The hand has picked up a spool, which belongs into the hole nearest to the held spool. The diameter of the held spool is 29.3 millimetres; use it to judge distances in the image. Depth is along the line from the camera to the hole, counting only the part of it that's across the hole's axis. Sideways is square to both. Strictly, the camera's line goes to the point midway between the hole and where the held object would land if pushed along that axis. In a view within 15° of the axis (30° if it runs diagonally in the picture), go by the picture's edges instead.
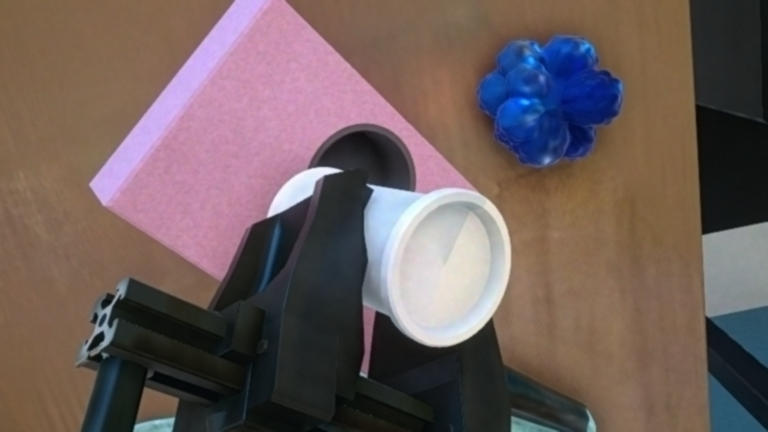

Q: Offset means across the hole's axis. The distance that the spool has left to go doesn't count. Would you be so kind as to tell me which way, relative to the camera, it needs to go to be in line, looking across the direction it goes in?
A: Away from the camera
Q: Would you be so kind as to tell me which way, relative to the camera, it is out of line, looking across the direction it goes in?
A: Toward the camera
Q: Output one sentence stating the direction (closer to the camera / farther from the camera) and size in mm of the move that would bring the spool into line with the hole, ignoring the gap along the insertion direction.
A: Move it 13 mm farther from the camera.
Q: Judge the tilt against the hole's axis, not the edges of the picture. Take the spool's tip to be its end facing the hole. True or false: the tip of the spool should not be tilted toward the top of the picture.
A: False
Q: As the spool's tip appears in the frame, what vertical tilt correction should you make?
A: Tip tilted up
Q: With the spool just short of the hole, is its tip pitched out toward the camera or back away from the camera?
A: Out toward the camera
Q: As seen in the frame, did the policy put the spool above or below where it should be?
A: Below
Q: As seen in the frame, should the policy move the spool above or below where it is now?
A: Above
